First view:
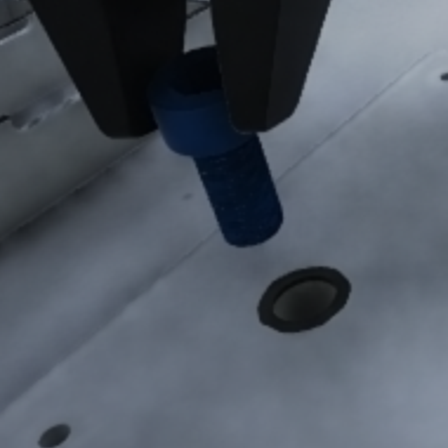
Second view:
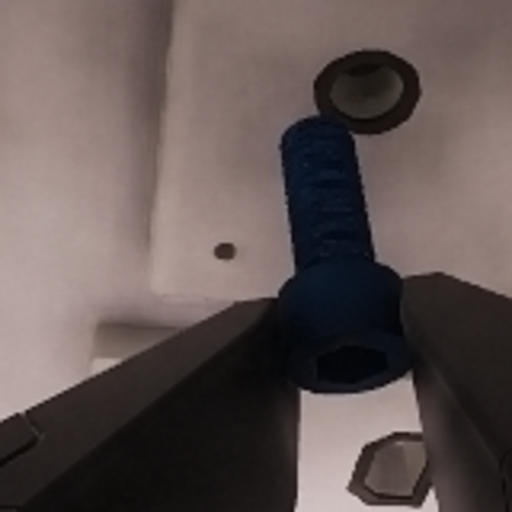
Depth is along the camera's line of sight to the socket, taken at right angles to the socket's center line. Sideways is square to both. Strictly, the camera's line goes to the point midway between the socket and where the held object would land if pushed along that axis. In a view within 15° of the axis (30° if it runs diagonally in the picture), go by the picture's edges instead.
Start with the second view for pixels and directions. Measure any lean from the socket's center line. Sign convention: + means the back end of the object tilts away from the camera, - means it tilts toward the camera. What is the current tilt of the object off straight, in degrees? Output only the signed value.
+11

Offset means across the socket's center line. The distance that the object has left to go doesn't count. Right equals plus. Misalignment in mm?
-7 mm

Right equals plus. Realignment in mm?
7 mm

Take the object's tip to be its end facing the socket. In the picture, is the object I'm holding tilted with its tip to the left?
Yes

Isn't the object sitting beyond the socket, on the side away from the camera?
No

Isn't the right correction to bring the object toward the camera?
No

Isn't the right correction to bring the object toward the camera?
No
